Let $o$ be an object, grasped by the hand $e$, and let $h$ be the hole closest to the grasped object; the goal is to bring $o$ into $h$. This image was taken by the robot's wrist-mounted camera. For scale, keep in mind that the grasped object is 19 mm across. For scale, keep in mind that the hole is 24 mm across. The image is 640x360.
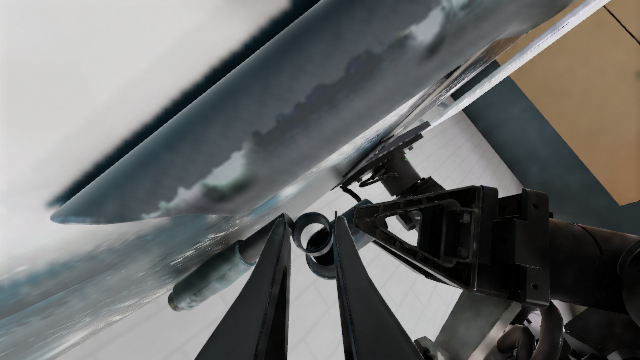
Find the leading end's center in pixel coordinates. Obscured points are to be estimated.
(315, 238)
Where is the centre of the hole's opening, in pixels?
(330, 253)
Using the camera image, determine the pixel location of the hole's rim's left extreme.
(308, 253)
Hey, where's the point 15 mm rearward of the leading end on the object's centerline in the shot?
(313, 234)
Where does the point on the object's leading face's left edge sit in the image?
(298, 238)
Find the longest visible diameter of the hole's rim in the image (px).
46 px
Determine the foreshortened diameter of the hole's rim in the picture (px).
44 px
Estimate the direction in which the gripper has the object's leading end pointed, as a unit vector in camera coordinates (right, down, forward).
[0.06, 0.33, 0.94]
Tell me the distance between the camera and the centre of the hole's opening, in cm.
15.1 cm
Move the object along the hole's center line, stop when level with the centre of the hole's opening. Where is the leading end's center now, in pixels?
(315, 238)
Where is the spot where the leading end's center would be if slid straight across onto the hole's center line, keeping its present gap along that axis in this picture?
(331, 253)
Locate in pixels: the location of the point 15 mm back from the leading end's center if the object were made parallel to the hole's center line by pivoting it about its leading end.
(316, 238)
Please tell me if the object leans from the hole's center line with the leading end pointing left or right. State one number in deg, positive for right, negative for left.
6
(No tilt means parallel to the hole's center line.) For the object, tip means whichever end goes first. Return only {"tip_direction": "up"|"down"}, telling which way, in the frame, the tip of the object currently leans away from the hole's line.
{"tip_direction": "down"}
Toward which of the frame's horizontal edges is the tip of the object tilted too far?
Toward the bottom edge
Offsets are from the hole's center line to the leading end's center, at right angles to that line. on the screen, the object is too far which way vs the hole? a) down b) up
b
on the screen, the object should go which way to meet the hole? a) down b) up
a
